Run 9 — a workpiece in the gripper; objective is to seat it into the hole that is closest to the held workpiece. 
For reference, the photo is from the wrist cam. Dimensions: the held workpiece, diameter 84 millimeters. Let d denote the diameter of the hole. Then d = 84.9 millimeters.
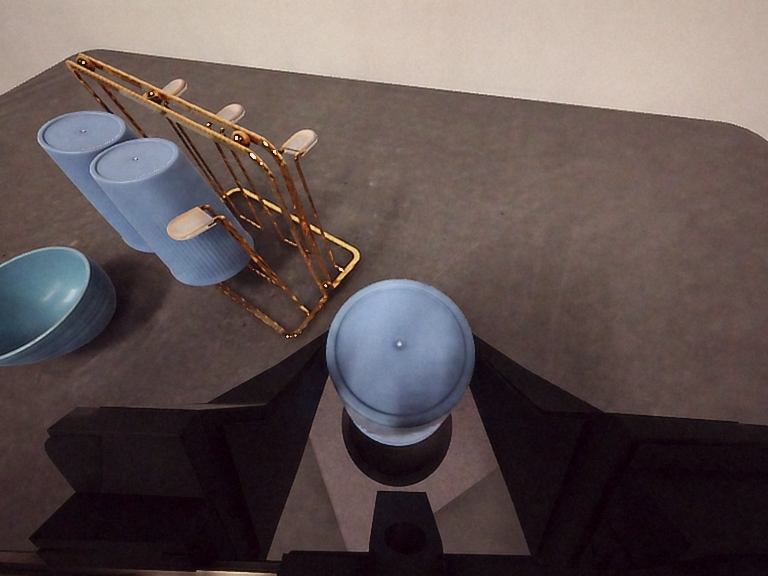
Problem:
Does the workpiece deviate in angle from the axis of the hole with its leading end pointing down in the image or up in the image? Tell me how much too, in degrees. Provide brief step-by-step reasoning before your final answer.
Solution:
Leading end at (396,380)
50 mm back along its center line: (397,369)
If it were straight, that would be at (398,368)
The difference has a component of 1.0 px down in the image
At about 1.77 px/mm, that's 1.0 / 1.77 = 0.6 mm
Its rear end leans asin(0.6 / 50) = 1° that way, so its leading end points up in the image
=> Up, 1 degree
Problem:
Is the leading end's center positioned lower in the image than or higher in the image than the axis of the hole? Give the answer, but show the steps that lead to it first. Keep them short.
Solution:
Leading end at (396,380), hole at (396,418)
Gap along the axis ≈ 16.9 mm
Pushed straight in, it lands at (396,383)
Its miss has a component of 34.6 px up in the image
Scale that way ≈ 1.37 px/mm
Offset = 34.6 / 1.37 = 25.3 mm
=> Higher
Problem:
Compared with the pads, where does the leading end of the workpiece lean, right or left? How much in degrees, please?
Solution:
0 degrees
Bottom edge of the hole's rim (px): (397,486)
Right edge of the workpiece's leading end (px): (452,380)
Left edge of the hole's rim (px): (341,418)
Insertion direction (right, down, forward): [0.03, 0.46, 0.89]
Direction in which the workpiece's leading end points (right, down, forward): [0.04, 0.45, 0.89]
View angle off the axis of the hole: 1 degree
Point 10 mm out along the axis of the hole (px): (396,417)
